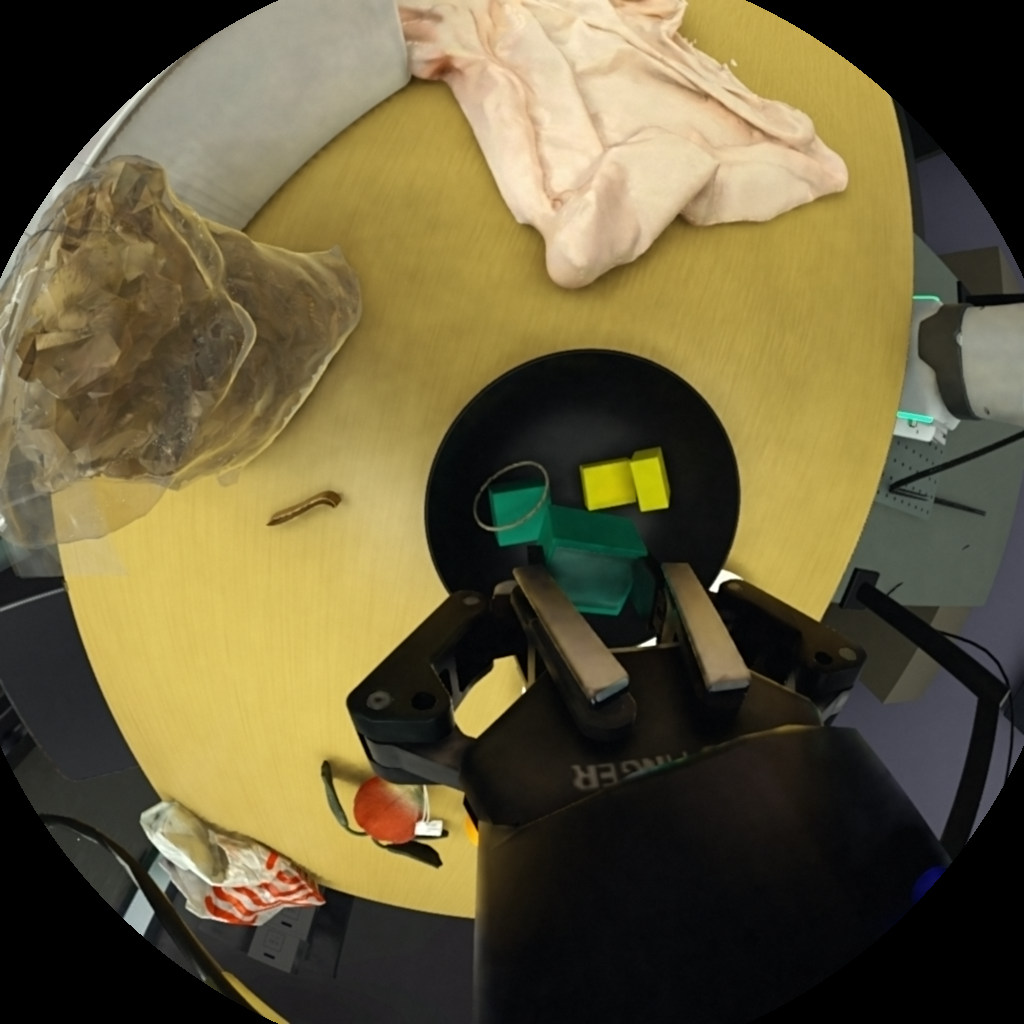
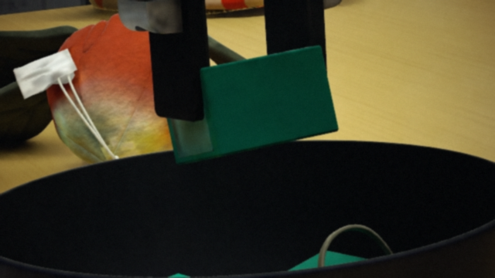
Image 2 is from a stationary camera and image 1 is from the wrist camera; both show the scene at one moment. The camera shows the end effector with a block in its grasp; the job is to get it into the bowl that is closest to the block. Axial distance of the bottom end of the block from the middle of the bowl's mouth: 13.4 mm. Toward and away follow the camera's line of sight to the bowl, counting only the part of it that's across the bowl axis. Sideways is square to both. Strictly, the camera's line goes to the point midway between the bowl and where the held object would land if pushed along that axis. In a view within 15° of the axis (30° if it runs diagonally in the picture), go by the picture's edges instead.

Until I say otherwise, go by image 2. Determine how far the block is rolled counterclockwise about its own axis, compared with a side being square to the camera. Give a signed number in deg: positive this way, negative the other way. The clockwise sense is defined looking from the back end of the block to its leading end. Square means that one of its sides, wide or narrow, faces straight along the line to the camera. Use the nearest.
24
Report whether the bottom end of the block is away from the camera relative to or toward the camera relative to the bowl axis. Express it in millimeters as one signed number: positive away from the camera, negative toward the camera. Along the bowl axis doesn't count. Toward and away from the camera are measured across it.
10
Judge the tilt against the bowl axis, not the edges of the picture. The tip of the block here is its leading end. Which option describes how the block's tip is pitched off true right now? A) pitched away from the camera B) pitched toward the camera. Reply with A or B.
B
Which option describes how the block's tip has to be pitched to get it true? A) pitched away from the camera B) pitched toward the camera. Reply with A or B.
A
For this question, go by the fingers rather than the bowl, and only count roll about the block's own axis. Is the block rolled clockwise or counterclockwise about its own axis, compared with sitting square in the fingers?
Clockwise
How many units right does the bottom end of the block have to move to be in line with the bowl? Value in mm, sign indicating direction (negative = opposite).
-5
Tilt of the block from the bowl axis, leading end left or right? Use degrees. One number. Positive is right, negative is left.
8
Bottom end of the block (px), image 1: (579, 543)
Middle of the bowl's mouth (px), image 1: (595, 523)
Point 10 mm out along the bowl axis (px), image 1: (599, 530)
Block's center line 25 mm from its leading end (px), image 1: (588, 578)
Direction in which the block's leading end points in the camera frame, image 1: [0.00, -0.52, 0.86]
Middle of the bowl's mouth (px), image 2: (244, 199)
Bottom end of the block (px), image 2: (256, 148)
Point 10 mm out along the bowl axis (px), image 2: (241, 167)
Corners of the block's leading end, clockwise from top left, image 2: (175, 165), (290, 141), (340, 130), (219, 156)
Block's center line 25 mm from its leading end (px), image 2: (239, 69)
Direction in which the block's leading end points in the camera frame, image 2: [0.21, 0.98, 0.00]
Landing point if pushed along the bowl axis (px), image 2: (259, 190)
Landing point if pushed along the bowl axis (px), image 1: (575, 533)
